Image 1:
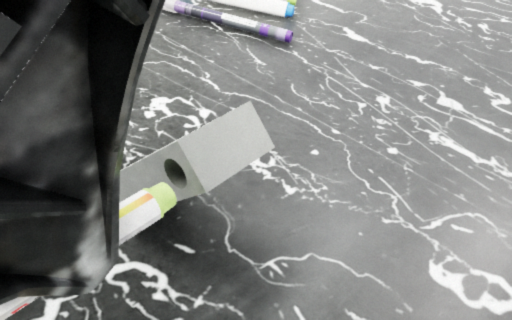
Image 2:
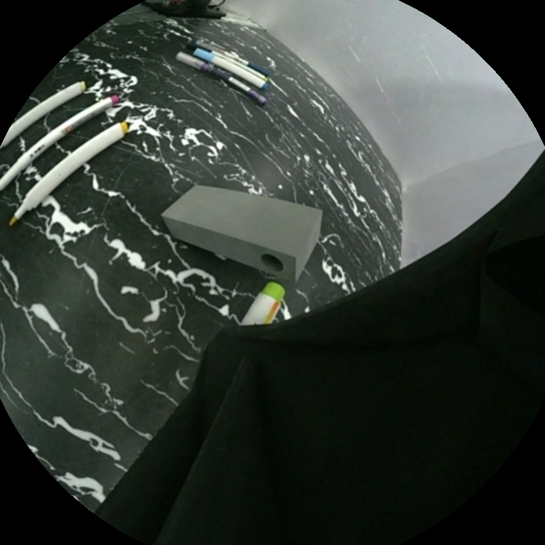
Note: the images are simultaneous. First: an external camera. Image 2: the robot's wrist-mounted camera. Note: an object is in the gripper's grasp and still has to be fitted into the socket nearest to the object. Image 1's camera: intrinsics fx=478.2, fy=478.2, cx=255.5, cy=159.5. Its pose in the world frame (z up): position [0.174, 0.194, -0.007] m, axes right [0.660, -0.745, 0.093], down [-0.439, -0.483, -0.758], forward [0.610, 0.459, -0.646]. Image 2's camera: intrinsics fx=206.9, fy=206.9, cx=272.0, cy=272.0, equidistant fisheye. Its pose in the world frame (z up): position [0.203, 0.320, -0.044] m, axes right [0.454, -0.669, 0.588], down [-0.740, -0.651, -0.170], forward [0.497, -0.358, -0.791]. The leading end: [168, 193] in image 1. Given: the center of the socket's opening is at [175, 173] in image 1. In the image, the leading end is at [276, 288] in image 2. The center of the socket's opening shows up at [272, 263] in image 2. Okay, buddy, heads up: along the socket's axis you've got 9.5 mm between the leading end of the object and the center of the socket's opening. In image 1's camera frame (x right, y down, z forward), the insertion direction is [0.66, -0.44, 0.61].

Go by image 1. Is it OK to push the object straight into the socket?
Not yet. Shift the object 4.4 mm up in the image and 6.3 mm farther from the camera. Then slide it straight in.
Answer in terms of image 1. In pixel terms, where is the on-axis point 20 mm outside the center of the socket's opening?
[127, 202]
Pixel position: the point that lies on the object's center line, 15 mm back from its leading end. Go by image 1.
[130, 217]
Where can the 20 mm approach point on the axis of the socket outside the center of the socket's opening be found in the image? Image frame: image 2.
[250, 297]
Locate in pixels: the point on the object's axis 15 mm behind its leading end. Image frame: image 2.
[260, 315]
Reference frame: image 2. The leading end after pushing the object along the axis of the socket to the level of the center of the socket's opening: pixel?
[285, 272]
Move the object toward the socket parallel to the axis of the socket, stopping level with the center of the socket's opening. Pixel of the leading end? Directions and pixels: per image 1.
[189, 180]
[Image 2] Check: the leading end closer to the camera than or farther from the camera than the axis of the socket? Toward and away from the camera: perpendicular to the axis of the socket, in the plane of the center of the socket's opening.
Farther
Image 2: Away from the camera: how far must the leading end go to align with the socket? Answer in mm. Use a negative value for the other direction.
-1.3
